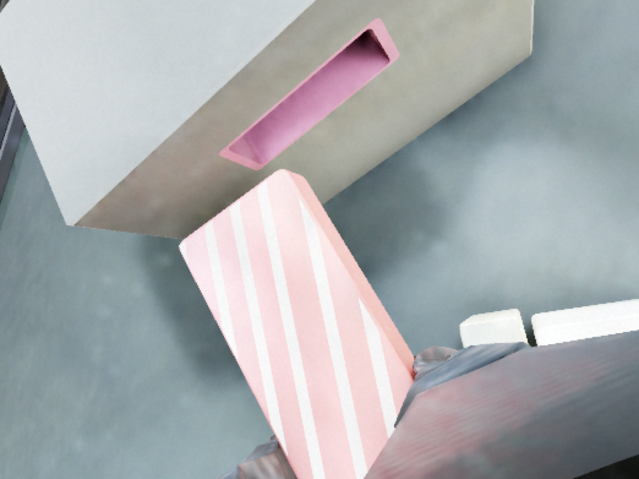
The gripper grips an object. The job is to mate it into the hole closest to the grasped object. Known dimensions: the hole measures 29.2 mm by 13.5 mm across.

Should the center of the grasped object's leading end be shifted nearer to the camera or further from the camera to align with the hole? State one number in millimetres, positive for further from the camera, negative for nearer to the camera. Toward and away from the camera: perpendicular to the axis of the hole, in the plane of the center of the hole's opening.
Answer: -4
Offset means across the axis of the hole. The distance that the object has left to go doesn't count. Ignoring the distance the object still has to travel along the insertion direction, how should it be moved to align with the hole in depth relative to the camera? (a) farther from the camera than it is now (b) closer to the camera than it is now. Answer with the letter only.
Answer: b
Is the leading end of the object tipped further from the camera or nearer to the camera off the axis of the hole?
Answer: Nearer
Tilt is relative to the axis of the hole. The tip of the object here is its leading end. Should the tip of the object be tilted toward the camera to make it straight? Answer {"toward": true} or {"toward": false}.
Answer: {"toward": false}
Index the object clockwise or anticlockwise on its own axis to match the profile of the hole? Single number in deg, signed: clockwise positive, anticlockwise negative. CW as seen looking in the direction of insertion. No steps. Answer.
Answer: -1
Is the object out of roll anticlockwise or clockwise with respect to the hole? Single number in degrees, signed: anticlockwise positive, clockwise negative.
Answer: -1
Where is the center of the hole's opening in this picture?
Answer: [309, 105]
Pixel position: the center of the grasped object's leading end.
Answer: [238, 208]
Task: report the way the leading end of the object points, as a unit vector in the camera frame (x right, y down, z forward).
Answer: [-0.47, -0.85, 0.23]
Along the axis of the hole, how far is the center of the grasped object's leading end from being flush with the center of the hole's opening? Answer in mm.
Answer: 8 mm
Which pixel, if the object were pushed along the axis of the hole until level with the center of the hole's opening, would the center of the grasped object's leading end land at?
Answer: [219, 175]
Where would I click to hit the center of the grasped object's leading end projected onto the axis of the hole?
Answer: [331, 139]
